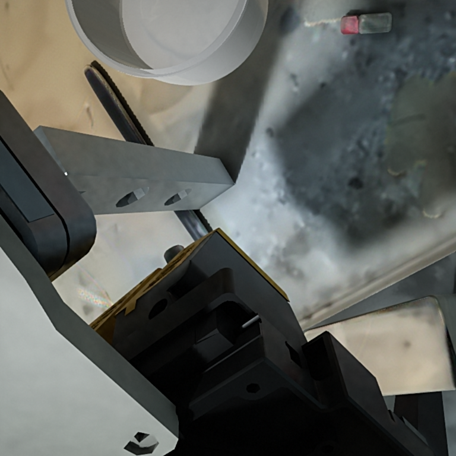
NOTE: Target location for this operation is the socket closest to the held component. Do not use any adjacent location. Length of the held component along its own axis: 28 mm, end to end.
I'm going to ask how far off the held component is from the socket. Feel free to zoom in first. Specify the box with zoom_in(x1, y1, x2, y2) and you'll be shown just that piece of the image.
zoom_in(60, 140, 200, 280)
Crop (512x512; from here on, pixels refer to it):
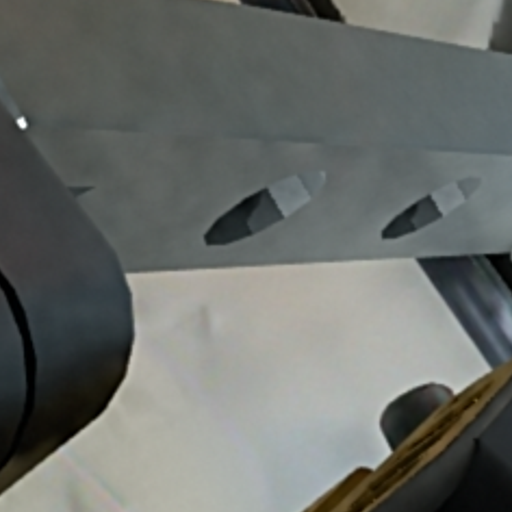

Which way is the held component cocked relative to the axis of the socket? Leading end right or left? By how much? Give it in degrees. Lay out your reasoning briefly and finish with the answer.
Leading end at [411, 401]
10 mm back along its center line: [456, 484]
If it were straight, that would be at [460, 486]
The difference has a component of 3.2 px left
At about 10.05 px/mm, that's 3.2 / 10.05 = 0.3 mm
Its rear end leans asin(0.3 / 10) = 2° that way, so its leading end points right
Answer: right, 2 deg

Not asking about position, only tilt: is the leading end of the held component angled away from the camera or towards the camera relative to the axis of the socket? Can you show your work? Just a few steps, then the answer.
If it were straight, the held component would be seen about 81° from end-on
It's seen about 70° from end-on
Its rear end leans 81 - 70 = 11° towards the camera, so its leading end points away from the camera
Answer: away

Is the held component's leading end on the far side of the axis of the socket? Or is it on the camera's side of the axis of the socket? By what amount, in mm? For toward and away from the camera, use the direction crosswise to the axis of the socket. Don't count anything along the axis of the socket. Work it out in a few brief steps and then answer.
Leading end at [411, 401], socket at [265, 208]
Gap along the axis ≈ 25.0 mm
Pushed straight in, it lands at [290, 193]
Its miss has a component of 1.3 px towards the camera
Scale that way ≈ 2.6 px/mm
Offset = 1.3 / 2.6 = 0.5 mm
Answer: camera's side, 0.5 mm
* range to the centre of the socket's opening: 21.0 cm
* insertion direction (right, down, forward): [-0.51, -0.85, 0.13]
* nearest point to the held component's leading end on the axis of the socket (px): [385, 417]
